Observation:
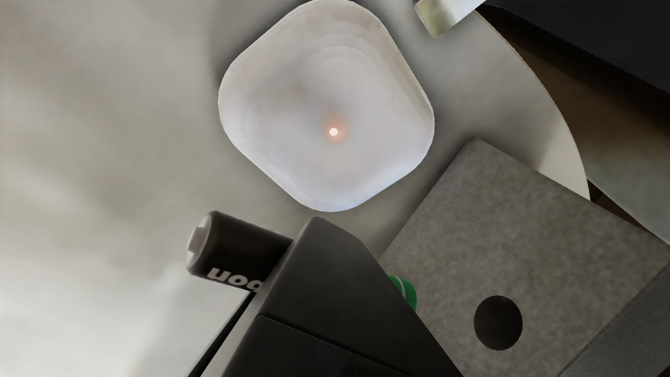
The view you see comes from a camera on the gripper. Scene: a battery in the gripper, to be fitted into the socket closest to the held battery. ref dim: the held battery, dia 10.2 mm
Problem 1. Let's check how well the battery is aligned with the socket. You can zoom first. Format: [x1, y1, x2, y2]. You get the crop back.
[360, 187, 550, 377]
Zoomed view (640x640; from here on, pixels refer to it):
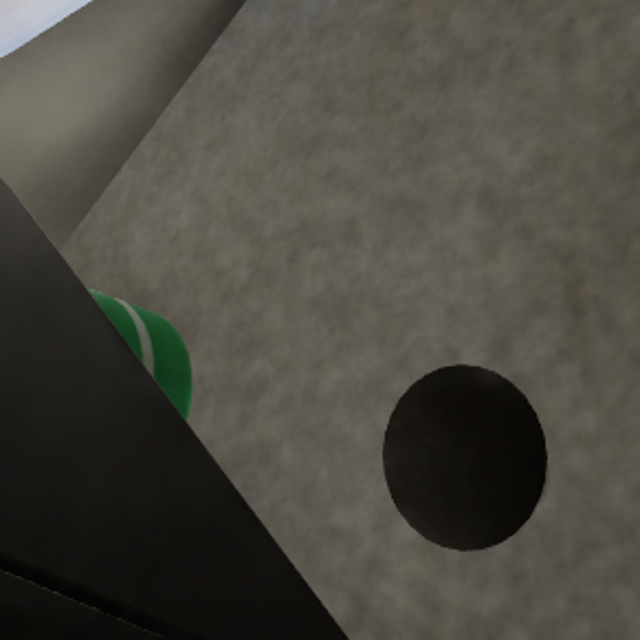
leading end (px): (135, 395)
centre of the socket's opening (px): (460, 455)
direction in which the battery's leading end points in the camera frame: [0.79, 0.37, 0.49]
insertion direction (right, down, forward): [0.79, 0.38, 0.48]
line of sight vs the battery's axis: 46°
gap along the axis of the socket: 31.8 mm
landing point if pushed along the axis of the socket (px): (440, 497)
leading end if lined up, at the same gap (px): (159, 344)

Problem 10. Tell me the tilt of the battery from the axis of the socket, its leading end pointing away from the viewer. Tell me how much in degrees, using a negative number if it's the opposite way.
0

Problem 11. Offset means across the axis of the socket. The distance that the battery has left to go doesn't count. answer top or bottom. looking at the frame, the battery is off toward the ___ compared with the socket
bottom

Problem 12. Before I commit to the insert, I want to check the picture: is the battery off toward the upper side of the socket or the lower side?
It's off toward the lower side in the picture.

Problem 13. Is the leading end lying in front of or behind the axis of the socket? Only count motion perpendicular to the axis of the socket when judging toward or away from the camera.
behind
